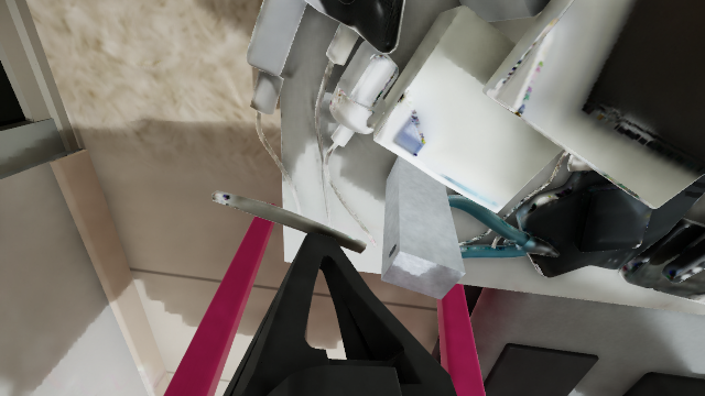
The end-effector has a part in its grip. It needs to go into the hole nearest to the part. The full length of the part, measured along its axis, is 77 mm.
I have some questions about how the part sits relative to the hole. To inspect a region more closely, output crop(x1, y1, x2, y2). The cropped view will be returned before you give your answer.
crop(310, 190, 430, 310)
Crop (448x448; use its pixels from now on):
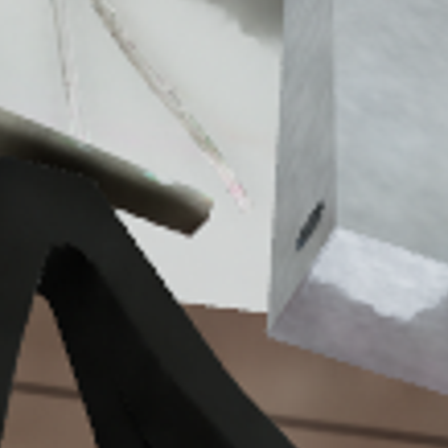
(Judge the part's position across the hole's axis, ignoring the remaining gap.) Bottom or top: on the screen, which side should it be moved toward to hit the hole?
top
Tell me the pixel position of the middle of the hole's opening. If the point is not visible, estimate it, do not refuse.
(309, 226)
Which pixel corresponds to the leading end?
(208, 219)
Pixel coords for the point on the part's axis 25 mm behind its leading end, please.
(34, 156)
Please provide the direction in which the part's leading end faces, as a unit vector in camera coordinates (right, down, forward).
[0.92, 0.36, 0.17]
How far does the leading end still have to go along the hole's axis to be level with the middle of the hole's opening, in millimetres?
14 mm
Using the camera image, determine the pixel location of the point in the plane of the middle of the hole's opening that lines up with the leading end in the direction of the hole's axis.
(306, 252)
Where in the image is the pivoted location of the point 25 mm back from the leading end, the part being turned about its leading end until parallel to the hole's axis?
(31, 160)
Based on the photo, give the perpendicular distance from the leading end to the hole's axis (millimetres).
4 mm
